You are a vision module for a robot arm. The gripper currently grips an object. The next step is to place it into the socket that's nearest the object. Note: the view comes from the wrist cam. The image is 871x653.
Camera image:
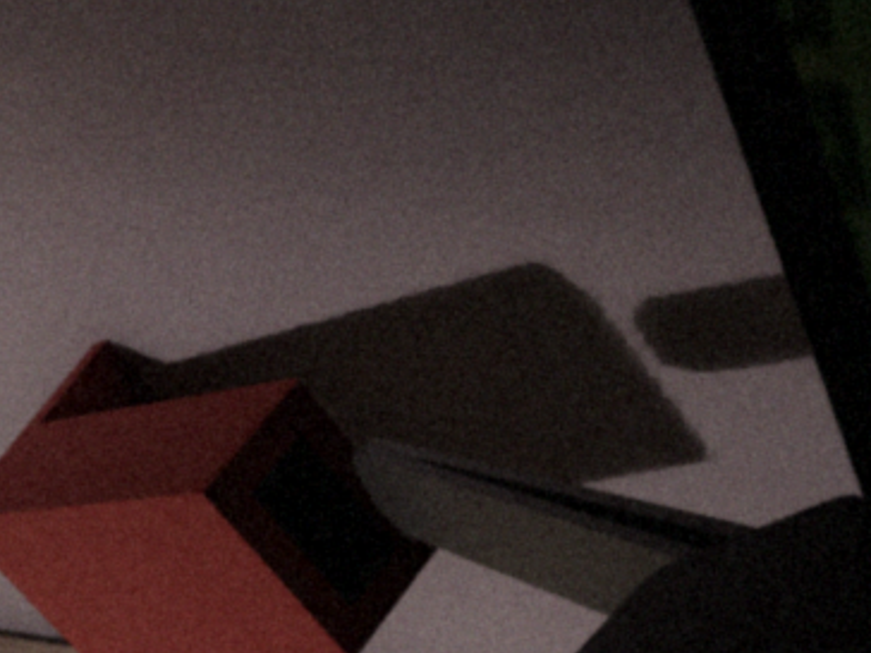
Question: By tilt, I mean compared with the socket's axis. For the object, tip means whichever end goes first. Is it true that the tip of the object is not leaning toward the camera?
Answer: Yes
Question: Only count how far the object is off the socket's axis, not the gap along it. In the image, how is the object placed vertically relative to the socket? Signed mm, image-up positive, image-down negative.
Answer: +3 mm
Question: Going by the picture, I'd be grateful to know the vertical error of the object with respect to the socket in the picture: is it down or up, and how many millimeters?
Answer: Up, 3 mm
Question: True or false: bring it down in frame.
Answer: True
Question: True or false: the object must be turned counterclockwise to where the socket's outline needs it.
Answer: True
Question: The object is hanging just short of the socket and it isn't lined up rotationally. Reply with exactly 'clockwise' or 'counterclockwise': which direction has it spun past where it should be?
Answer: clockwise
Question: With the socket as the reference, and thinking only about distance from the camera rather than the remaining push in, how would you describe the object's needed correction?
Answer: Closer to the camera
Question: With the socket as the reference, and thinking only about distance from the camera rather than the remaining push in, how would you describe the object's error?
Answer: Further from the camera than the target
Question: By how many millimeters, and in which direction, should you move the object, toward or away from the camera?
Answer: 3 mm toward the camera
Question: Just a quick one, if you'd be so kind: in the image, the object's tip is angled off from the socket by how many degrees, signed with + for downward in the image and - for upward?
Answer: -10°
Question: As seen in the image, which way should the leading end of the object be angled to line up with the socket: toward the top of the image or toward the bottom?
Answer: bottom
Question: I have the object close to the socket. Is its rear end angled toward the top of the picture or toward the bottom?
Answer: Bottom
